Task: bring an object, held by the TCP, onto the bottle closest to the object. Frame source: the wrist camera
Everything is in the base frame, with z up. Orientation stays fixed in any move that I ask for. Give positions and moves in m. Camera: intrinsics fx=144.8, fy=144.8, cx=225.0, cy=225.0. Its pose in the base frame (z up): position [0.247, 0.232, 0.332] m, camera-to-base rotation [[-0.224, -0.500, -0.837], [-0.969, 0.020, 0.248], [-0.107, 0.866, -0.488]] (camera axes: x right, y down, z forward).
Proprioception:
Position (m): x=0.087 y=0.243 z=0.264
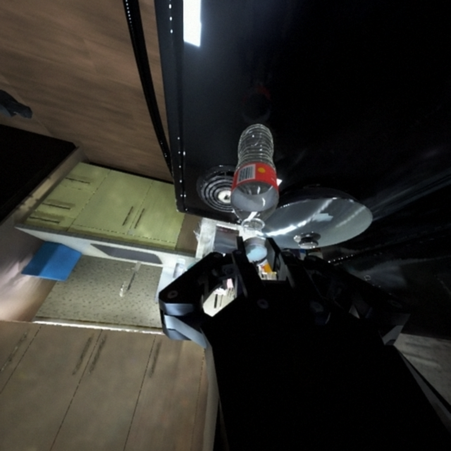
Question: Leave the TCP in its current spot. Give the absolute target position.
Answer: x=0.087 y=0.243 z=0.264
